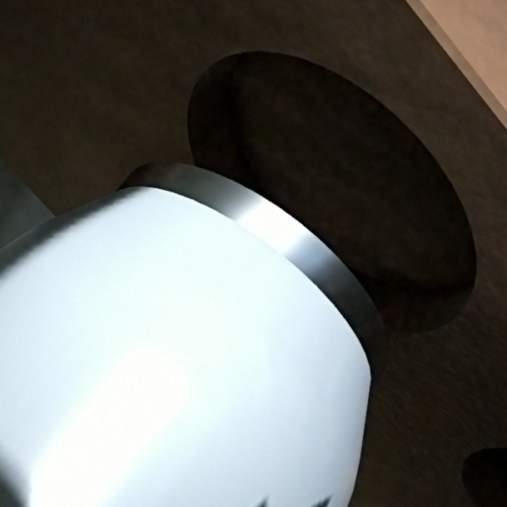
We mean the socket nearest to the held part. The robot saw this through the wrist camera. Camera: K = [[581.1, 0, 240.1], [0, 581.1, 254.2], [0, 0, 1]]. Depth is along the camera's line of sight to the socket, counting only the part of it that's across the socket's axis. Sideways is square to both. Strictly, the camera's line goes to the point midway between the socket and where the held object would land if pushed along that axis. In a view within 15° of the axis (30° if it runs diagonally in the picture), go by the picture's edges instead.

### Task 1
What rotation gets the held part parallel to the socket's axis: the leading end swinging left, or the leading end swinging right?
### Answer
Right
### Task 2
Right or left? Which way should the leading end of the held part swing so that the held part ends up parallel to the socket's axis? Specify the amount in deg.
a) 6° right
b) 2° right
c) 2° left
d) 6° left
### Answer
a
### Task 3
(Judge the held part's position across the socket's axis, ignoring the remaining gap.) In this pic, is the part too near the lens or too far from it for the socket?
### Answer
Too far
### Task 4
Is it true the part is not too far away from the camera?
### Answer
No
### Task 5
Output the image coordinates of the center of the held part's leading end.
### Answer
x=245, y=284
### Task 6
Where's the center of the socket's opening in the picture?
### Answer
x=312, y=210
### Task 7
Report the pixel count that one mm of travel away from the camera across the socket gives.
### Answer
3.9
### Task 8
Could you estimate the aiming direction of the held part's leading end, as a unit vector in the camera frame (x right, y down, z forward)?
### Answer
[0.57, -0.70, 0.43]
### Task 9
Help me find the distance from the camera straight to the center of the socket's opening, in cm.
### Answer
8.3 cm
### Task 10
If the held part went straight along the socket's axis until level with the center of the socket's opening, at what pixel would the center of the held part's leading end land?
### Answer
x=306, y=221
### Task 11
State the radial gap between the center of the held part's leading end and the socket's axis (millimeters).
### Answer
3 mm
